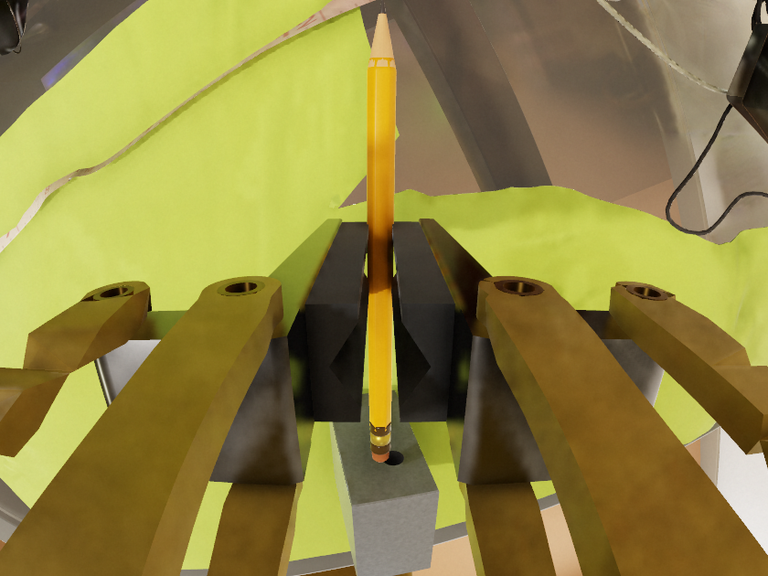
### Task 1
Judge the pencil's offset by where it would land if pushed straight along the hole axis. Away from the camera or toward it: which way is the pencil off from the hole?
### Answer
toward
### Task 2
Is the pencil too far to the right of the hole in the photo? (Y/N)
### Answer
N
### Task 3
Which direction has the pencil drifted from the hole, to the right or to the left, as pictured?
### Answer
It has drifted to the left.
